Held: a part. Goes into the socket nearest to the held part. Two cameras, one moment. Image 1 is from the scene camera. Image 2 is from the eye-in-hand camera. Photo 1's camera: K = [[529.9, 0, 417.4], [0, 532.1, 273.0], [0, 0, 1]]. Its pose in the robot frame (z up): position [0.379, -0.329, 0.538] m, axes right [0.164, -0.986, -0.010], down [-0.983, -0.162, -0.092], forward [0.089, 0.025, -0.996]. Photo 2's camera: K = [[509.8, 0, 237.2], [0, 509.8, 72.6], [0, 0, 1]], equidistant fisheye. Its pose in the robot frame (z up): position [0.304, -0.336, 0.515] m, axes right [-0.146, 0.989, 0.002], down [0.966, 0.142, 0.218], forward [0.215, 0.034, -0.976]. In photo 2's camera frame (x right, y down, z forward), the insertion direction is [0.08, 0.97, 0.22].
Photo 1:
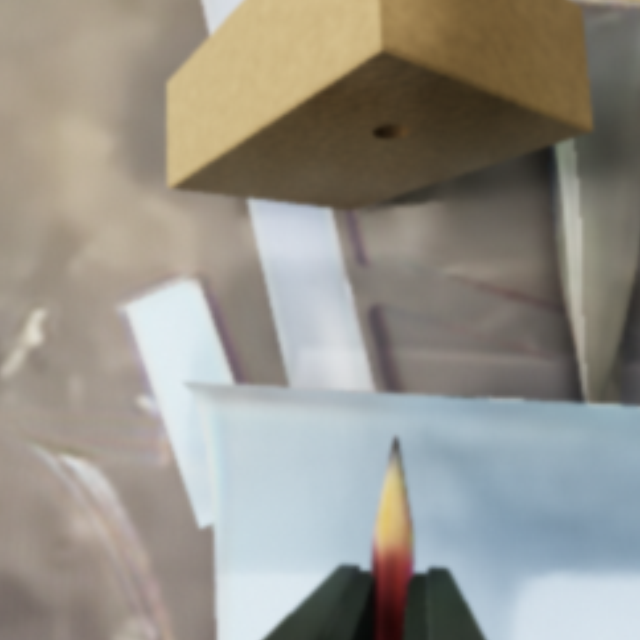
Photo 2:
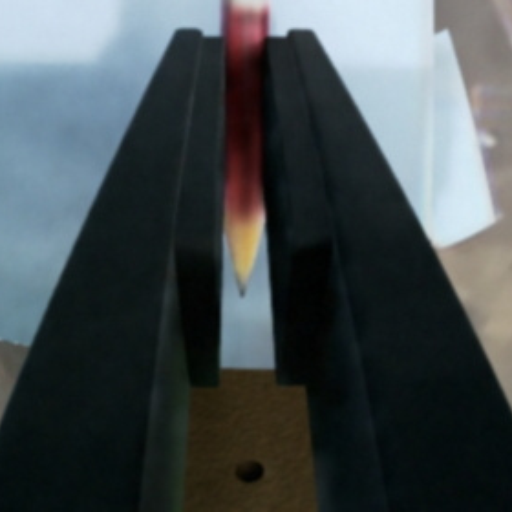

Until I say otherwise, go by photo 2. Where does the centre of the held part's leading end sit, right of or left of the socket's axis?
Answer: Right

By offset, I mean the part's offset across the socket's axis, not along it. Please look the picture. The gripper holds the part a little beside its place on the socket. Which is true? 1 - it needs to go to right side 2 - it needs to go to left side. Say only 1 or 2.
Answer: 2

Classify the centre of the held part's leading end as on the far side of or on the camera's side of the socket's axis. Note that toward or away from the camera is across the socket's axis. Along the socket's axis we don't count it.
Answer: Far side

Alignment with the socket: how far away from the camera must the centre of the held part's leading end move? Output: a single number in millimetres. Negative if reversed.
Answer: -1.8

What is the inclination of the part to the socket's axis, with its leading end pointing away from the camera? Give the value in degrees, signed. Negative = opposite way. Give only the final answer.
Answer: 0

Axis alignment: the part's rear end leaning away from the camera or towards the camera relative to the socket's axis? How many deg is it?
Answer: 0 degrees
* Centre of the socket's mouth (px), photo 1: (391, 132)
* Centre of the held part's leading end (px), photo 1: (395, 436)
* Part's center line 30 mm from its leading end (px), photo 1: (391, 618)
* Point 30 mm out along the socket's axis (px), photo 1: (400, 298)
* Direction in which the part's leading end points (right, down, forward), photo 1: [0.02, -1.00, 0.09]
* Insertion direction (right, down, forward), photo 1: [-0.06, -0.99, 0.09]
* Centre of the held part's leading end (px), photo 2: (242, 297)
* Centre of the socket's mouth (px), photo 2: (249, 471)
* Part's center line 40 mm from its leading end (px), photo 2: (244, 72)
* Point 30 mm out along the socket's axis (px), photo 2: (239, 393)
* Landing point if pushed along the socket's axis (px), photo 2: (258, 464)
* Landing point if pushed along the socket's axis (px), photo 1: (380, 136)
